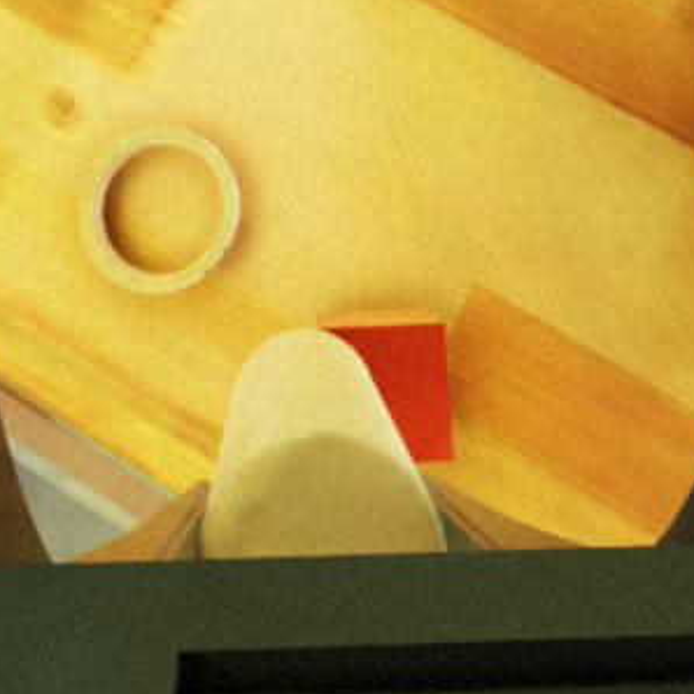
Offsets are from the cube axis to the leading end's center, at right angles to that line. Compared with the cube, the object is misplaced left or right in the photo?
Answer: Left

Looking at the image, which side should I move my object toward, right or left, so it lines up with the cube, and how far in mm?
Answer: Right, 19 mm

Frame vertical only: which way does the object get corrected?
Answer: Toward the bottom

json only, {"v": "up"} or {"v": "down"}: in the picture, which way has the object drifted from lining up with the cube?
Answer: {"v": "up"}

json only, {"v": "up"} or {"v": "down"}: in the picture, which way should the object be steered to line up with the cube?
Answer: {"v": "down"}
